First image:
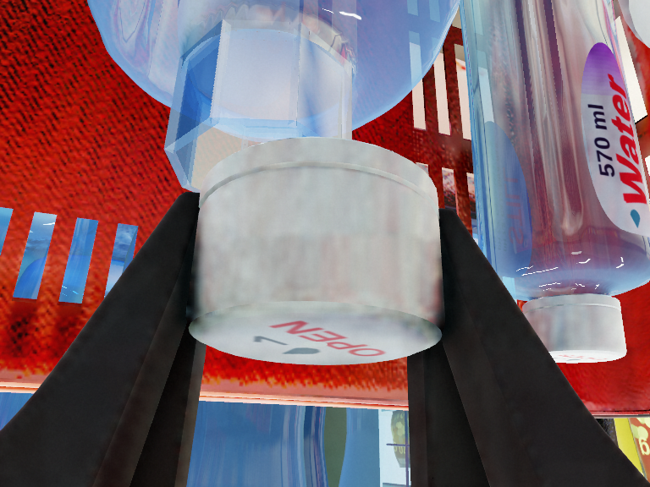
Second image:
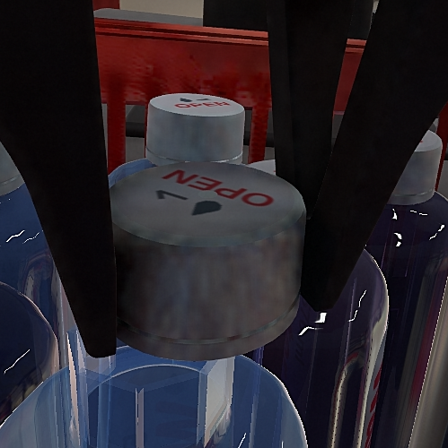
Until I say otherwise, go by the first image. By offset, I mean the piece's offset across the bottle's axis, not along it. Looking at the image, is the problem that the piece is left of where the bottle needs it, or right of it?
It's right of it.

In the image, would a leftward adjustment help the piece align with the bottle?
Yes
